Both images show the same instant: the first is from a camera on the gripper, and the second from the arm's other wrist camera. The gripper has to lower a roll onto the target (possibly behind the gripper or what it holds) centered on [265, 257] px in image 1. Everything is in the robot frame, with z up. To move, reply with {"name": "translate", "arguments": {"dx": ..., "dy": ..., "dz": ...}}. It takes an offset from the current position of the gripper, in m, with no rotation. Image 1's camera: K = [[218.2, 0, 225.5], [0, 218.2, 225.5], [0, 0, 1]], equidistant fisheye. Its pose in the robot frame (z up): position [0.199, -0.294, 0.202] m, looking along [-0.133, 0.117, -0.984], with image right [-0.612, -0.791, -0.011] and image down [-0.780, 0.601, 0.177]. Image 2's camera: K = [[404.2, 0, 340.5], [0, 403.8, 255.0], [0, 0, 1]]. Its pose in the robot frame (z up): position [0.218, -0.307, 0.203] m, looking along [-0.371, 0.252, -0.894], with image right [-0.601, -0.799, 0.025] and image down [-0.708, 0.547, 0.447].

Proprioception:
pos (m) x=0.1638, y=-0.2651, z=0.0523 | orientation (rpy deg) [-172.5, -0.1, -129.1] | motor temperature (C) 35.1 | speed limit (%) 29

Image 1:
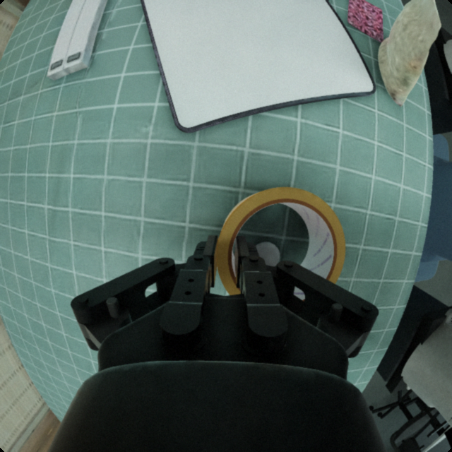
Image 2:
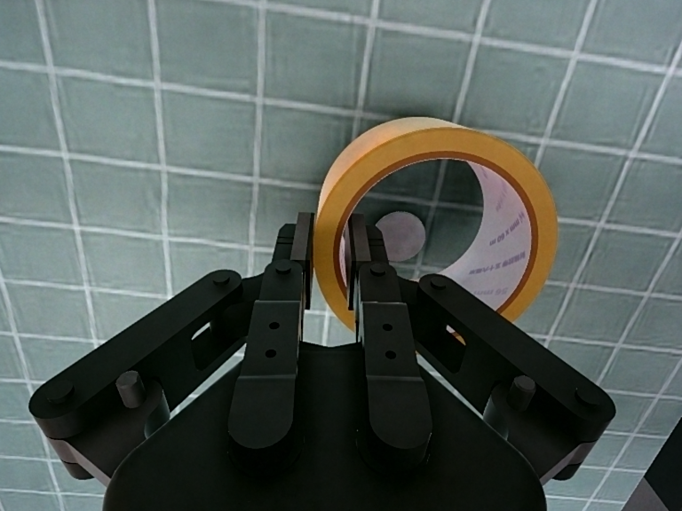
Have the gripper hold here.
{"name": "translate", "arguments": {"dx": 0.0000, "dy": 0.0000, "dz": 0.0000}}

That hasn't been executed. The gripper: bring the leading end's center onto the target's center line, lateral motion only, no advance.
{"name": "translate", "arguments": {"dx": -0.0095, "dy": 0.0127, "dz": 0.0000}}
